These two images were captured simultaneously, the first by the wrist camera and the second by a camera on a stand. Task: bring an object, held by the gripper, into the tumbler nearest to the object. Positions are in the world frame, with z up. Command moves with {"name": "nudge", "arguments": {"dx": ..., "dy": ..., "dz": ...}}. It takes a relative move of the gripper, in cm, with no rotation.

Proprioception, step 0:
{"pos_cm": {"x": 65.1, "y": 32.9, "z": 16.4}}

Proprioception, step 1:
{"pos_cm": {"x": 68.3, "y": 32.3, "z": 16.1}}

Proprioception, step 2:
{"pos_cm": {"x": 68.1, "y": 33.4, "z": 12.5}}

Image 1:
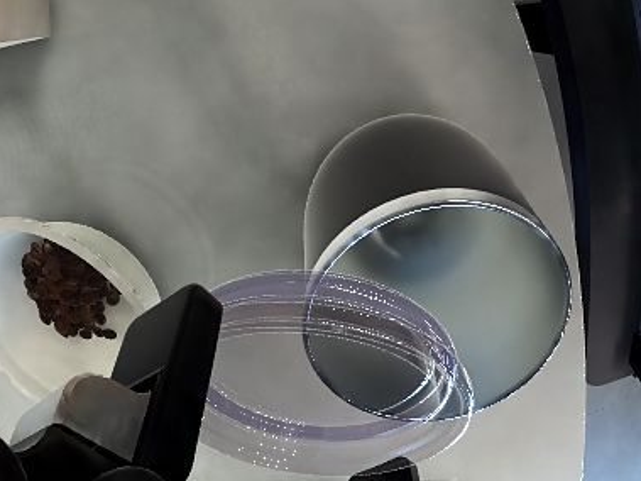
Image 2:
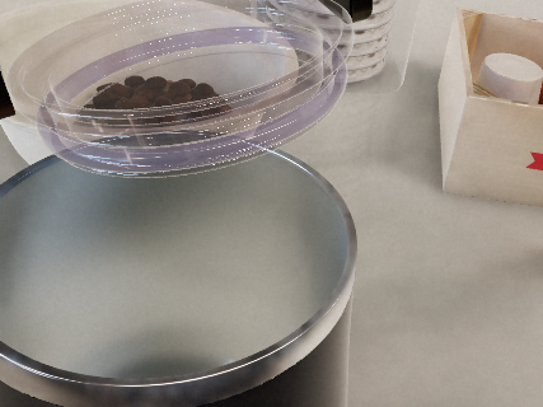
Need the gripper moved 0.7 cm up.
{"name": "nudge", "arguments": {"dx": 0.0, "dy": 0.0, "dz": 0.7}}
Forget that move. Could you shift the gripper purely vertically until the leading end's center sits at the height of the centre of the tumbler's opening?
{"name": "nudge", "arguments": {"dx": 0.0, "dy": 0.0, "dz": -1.1}}
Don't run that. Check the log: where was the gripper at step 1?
{"x": 68.3, "y": 32.3, "z": 16.1}
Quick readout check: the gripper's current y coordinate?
33.4
